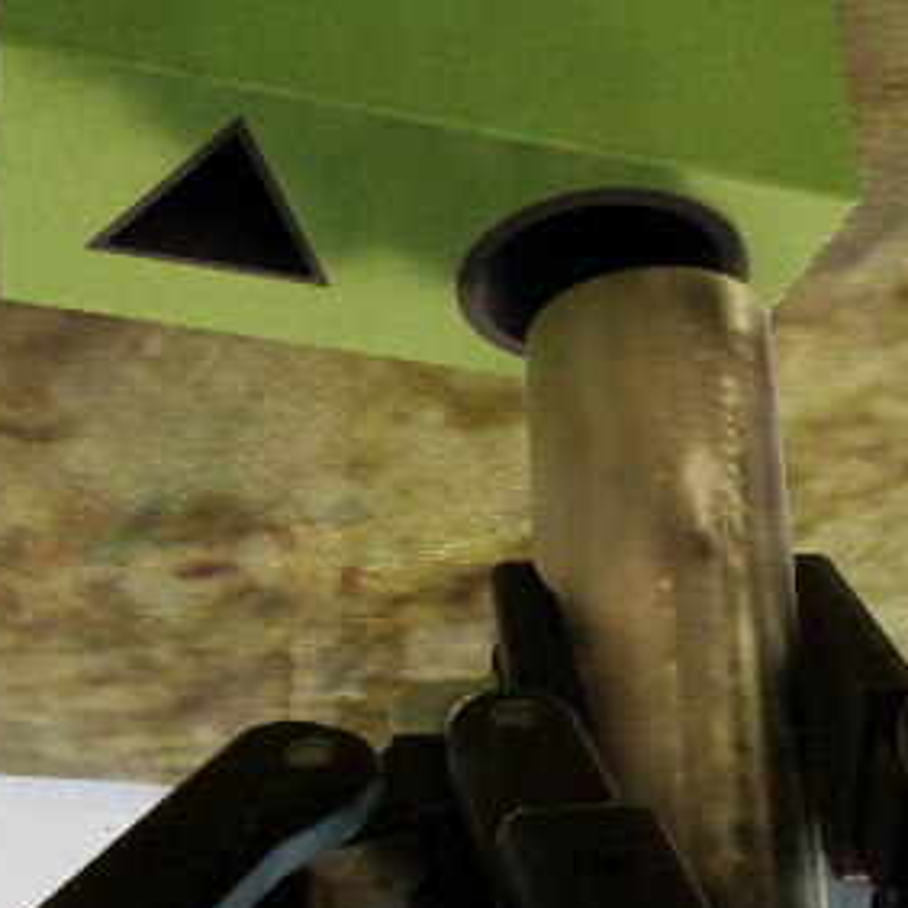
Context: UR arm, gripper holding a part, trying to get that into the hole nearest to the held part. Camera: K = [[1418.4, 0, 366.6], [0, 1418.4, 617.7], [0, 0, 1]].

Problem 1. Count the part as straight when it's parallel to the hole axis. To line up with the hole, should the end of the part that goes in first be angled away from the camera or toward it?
away
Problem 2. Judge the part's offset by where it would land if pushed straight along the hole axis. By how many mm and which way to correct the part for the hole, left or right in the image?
5 mm left
